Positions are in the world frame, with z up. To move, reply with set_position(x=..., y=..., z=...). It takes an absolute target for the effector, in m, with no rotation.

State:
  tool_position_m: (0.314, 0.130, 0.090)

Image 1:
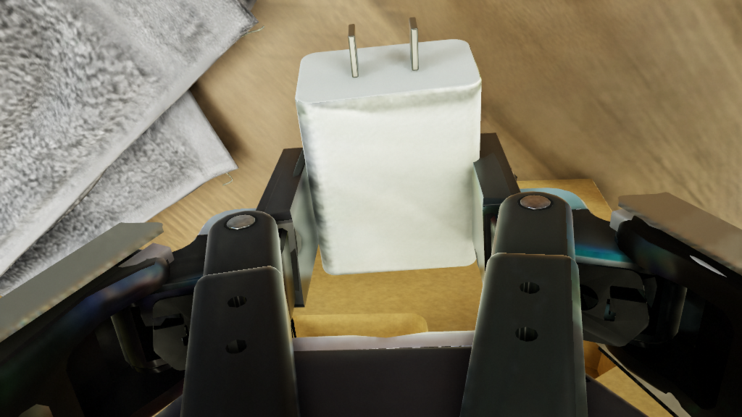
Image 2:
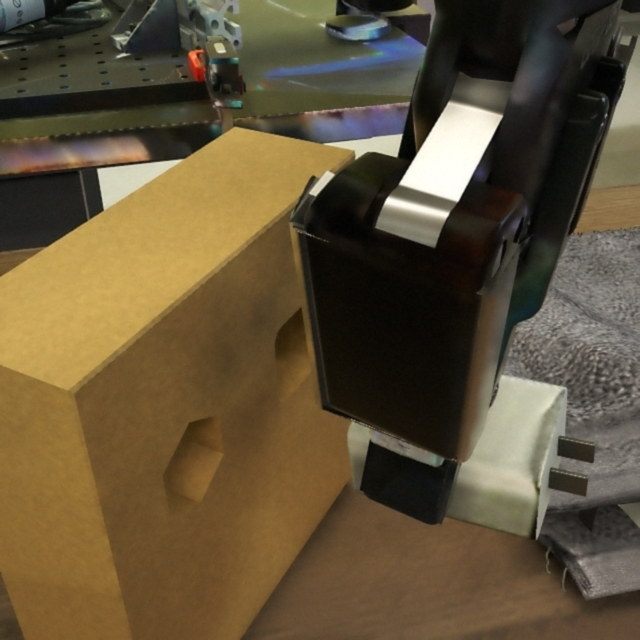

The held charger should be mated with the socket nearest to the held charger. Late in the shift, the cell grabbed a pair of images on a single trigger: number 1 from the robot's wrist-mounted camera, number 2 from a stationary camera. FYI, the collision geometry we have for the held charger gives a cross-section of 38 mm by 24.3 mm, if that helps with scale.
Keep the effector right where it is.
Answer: set_position(x=0.314, y=0.130, z=0.090)
